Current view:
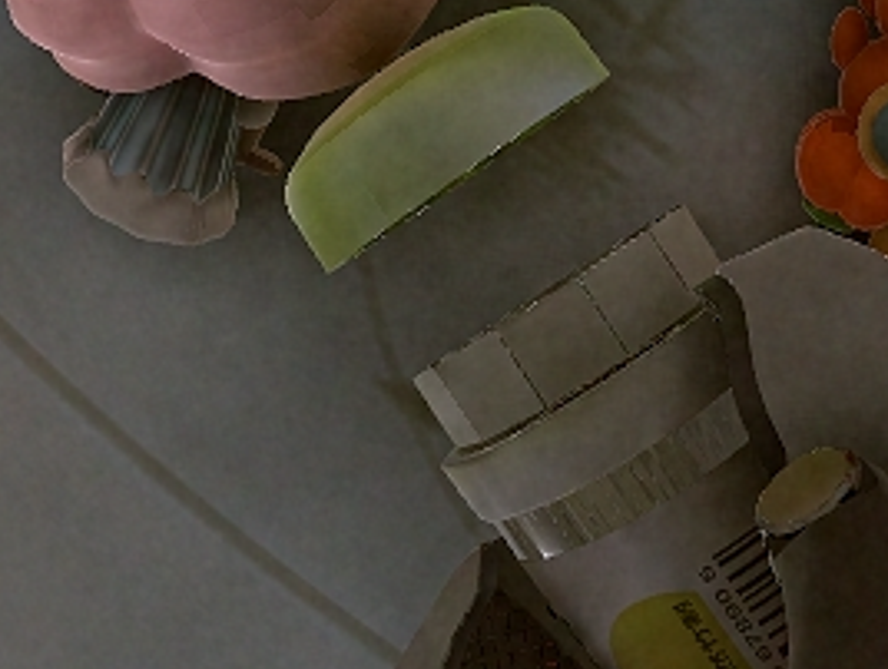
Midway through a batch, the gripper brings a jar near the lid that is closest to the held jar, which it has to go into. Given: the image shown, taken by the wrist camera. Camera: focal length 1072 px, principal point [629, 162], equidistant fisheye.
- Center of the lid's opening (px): [468, 174]
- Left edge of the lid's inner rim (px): [343, 262]
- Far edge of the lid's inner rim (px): [470, 176]
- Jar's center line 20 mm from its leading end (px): [644, 434]
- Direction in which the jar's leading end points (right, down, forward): [-0.55, -0.84, 0.04]
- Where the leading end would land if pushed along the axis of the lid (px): [466, 173]
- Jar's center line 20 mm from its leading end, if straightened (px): [648, 427]
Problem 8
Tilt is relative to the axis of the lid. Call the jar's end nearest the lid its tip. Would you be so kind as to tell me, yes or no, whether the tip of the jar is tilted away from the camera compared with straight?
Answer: Yes
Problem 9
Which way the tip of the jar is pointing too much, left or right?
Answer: It points too much to the right.
